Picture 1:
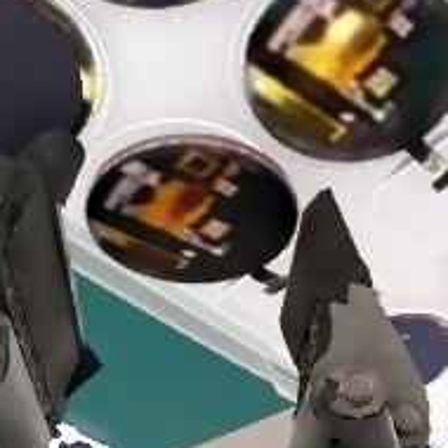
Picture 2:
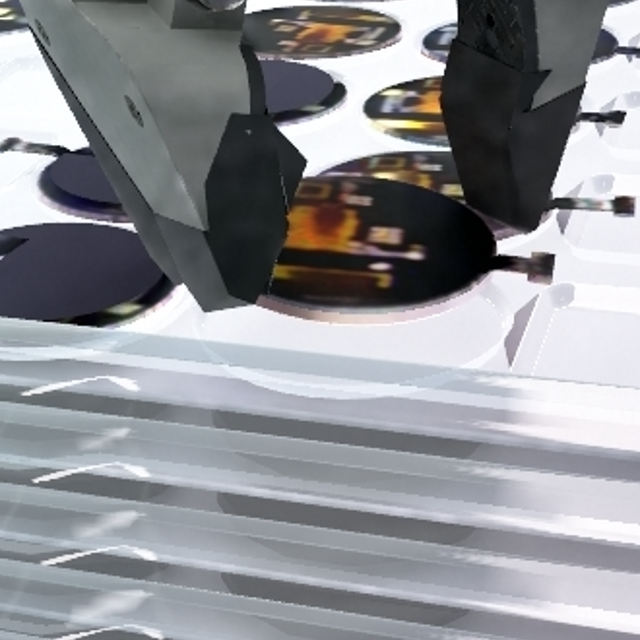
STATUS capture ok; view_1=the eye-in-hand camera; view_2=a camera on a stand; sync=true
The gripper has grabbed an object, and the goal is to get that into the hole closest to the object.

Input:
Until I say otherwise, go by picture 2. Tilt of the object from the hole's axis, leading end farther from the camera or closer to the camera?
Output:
farther
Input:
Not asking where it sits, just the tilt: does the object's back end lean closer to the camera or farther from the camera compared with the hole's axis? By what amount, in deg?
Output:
closer, 5°
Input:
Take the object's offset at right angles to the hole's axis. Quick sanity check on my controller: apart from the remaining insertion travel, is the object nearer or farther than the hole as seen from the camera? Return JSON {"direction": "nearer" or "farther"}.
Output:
{"direction": "farther"}
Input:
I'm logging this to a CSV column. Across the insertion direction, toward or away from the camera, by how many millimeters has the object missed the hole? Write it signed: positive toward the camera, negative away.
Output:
-6.7
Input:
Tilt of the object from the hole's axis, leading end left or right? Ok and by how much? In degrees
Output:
left, 3°
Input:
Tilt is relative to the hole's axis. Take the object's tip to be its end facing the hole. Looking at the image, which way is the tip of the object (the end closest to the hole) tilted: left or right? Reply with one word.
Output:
left
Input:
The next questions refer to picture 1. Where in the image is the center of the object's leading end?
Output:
(191, 211)
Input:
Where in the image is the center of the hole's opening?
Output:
(179, 211)
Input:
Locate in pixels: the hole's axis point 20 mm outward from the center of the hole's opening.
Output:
(174, 276)
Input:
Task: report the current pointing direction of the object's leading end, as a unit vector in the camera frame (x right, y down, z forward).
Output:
[0.05, -0.74, 0.66]
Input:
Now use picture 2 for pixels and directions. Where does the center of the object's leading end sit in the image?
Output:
(350, 254)
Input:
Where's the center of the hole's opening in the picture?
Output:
(351, 310)
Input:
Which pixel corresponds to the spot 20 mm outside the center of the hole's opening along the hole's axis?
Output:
(349, 190)
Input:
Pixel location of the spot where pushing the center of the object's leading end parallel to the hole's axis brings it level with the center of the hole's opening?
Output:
(350, 292)
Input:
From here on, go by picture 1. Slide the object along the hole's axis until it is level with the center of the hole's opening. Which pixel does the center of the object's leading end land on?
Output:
(192, 191)
